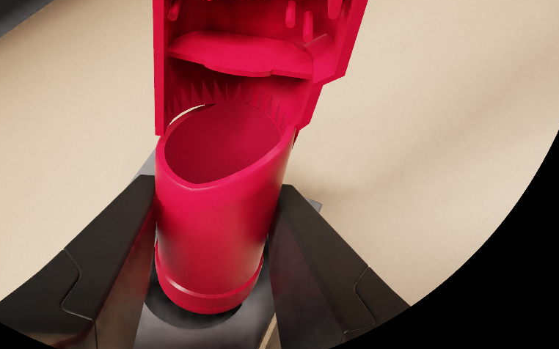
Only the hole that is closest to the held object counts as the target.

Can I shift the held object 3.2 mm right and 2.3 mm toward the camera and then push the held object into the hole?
No. That move goes the wrong way. Shift the held object 3.2 mm left and 2.3 mm toward the camera. Then guide it straight in.
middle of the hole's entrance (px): (194, 278)
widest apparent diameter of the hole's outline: 110 px
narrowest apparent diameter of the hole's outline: 96 px
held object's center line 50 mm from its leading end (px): (223, 135)
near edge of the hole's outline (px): (190, 329)
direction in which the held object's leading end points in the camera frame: [-0.10, 0.59, 0.80]
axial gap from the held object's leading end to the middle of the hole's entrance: 0.6 mm
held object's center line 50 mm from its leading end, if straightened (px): (217, 136)
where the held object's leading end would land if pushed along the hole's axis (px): (207, 271)
